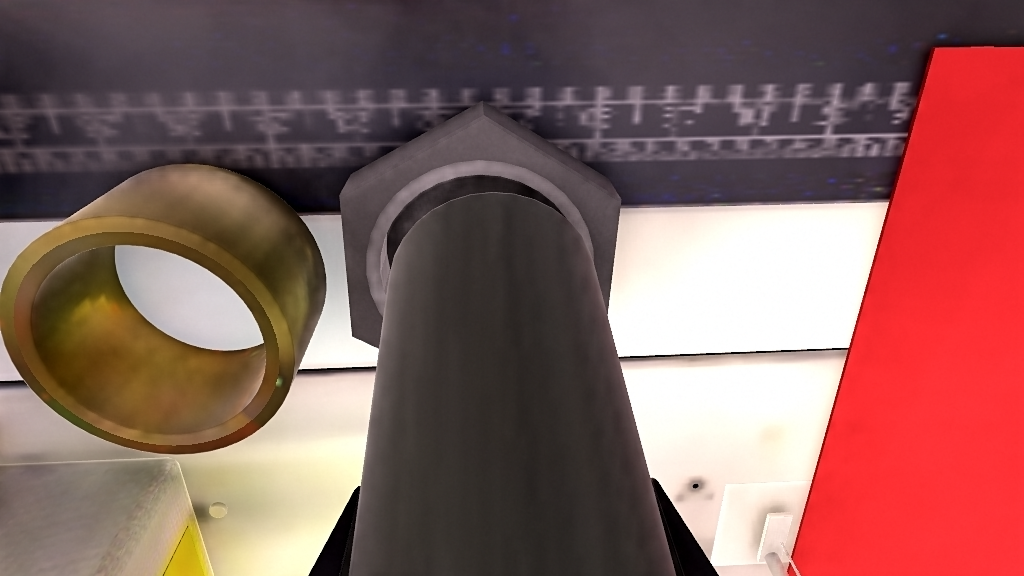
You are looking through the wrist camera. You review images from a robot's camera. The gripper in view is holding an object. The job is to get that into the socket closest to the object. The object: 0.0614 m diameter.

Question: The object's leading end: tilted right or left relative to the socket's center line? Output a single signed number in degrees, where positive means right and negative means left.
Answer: -0.1
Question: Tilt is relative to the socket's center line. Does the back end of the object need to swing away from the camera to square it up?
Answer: No
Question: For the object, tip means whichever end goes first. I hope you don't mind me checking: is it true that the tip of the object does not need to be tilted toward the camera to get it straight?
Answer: Yes
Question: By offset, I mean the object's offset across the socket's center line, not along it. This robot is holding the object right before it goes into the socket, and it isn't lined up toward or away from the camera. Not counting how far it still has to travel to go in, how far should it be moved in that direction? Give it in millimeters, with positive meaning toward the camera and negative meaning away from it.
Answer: +1 mm
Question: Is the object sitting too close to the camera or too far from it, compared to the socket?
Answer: Too far
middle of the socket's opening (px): (481, 271)
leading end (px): (492, 283)
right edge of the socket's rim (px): (580, 266)
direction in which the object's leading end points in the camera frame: [-0.06, -0.53, 0.85]
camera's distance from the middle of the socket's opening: 20.2 cm
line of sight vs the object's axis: 31.7°
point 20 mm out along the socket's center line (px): (482, 301)
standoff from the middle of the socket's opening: 7 mm
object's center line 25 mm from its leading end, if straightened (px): (495, 325)
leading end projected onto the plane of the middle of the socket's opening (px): (492, 273)
